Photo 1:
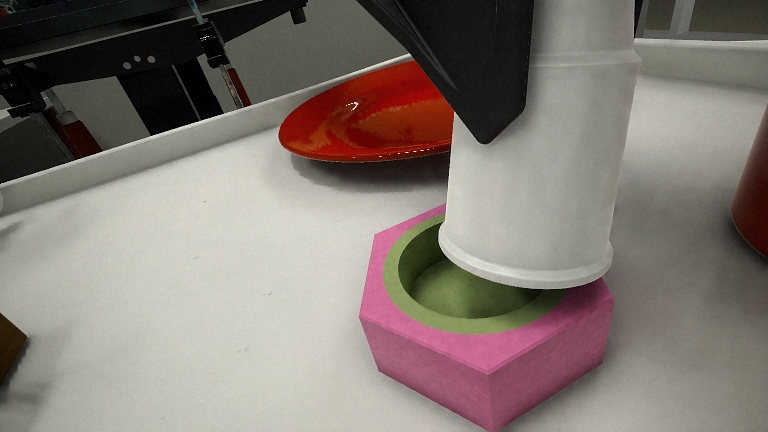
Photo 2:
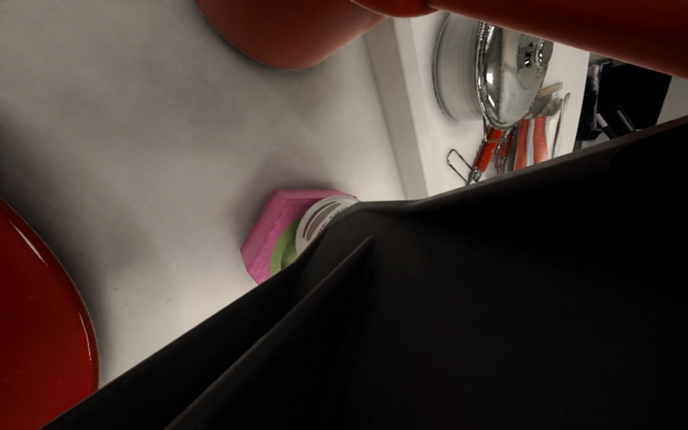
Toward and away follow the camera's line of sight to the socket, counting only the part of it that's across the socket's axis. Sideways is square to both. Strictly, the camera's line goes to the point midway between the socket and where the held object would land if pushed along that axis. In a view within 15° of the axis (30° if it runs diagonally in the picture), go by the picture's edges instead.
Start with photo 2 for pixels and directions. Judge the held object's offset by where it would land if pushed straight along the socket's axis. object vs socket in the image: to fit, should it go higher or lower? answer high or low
low
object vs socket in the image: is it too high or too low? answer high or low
high
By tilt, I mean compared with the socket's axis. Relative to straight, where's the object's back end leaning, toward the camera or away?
It's leaning toward the camera.
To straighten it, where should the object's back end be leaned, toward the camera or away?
It should be leaned away from the camera.
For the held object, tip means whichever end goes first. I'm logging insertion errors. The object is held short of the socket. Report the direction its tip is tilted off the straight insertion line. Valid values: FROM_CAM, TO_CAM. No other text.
FROM_CAM
